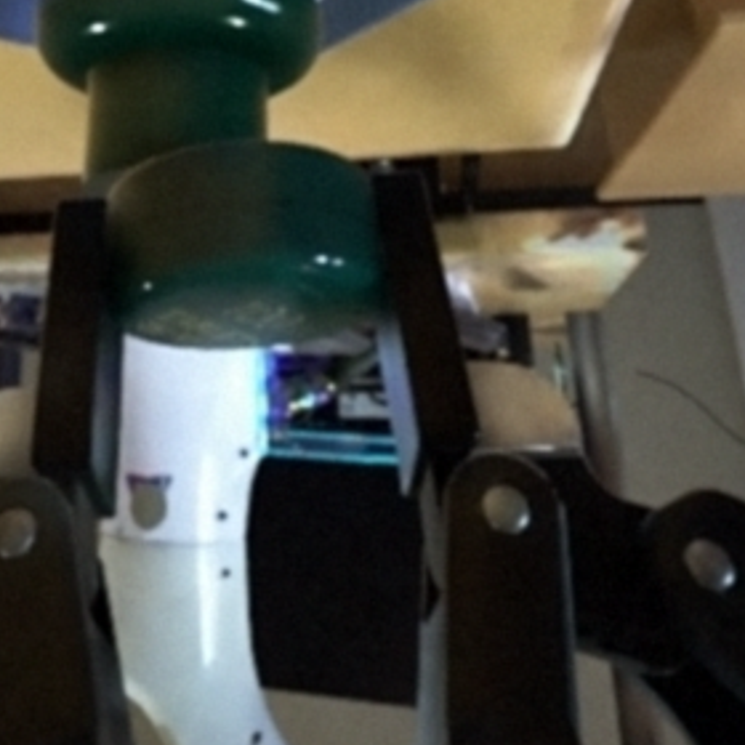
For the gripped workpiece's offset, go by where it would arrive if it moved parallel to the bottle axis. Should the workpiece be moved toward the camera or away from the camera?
away from the camera

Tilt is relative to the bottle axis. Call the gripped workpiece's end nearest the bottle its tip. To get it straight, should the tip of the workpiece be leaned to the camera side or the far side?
Lean it 10° to the camera side.

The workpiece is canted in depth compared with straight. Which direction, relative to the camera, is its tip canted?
Away from the camera

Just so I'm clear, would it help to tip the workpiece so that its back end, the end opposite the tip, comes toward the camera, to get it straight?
No

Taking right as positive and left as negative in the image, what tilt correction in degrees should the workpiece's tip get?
3°

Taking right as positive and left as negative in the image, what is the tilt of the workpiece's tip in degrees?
-3°

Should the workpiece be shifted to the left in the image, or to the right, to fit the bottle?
It should be shifted to the left.

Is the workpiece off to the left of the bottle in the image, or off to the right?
It's off to the right.
